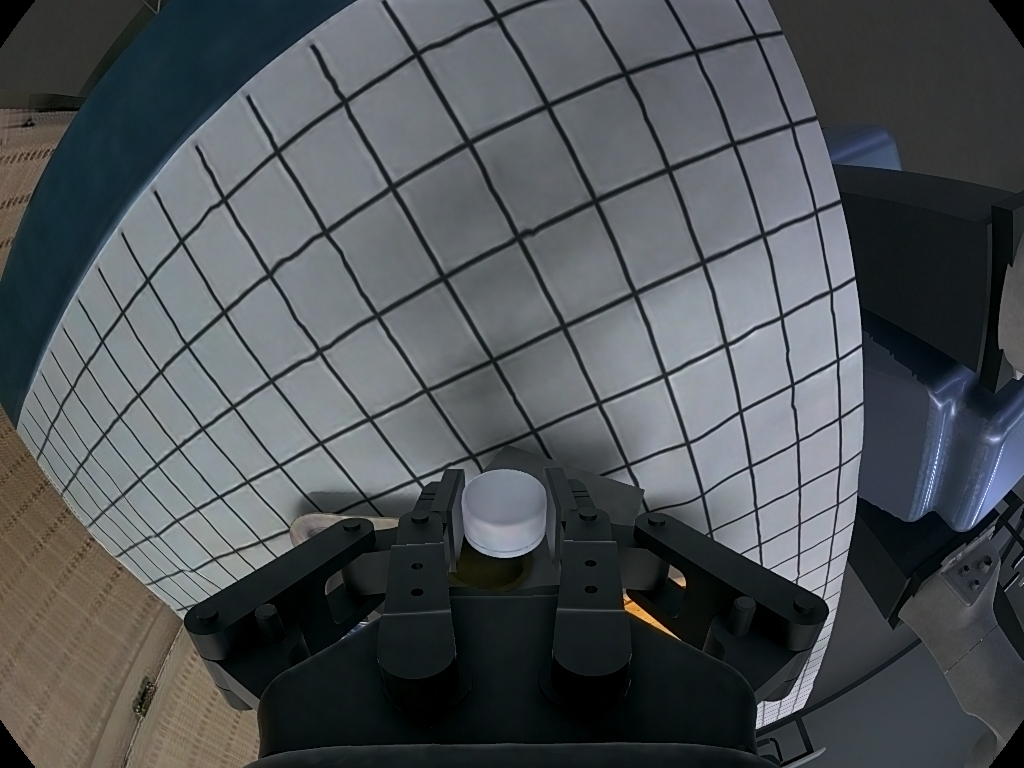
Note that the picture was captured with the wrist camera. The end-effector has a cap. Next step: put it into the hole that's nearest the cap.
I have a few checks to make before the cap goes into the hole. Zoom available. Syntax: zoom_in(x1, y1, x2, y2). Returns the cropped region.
zoom_in(420, 450, 600, 630)
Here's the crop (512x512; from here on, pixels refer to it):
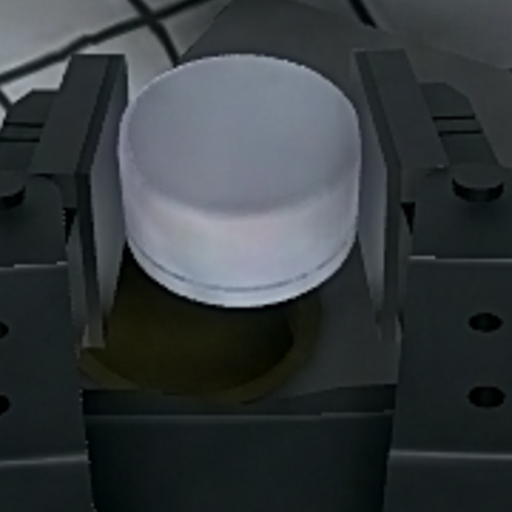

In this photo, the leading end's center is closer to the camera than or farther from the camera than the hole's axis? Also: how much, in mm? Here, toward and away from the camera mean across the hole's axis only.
2.1 mm farther

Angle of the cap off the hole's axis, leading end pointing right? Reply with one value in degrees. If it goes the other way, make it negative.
6
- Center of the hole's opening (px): (185, 299)
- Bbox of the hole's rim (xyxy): [66, 215, 303, 394]
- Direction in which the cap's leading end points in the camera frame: [0.00, 0.89, 0.46]
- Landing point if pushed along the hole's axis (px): (230, 293)
